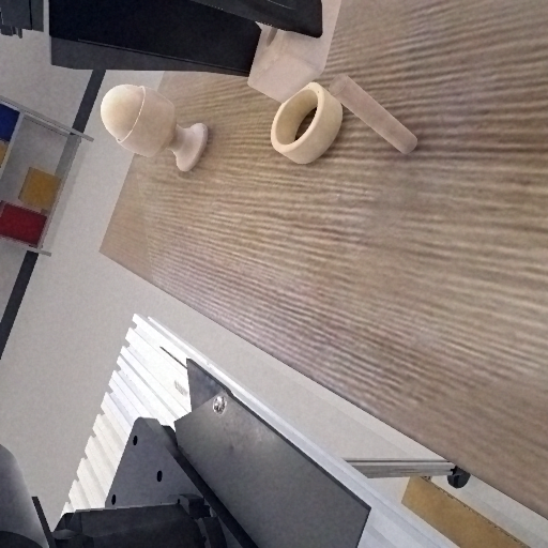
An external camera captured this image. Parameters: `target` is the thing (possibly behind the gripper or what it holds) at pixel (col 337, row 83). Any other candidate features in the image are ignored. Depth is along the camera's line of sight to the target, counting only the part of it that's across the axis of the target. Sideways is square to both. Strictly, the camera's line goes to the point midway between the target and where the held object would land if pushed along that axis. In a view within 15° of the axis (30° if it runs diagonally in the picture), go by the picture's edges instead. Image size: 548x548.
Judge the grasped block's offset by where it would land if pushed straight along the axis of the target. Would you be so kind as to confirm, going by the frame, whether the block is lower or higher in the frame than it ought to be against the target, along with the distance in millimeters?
Higher, 2 mm
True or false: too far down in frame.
False
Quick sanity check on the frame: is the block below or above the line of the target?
Above
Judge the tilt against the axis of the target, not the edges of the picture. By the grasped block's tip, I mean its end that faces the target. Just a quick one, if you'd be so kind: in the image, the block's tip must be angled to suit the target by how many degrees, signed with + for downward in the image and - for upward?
+9°
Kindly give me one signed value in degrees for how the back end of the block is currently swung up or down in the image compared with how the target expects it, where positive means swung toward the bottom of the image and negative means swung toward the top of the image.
+9°
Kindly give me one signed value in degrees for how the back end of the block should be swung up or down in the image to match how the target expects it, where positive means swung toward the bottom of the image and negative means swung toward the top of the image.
-9°
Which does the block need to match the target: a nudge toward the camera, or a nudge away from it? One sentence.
It needs a nudge toward the camera.
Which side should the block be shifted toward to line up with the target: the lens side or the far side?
the lens side
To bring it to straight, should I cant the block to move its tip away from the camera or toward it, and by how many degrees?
Tip away from the camera, 11°
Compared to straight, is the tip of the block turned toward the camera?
Yes
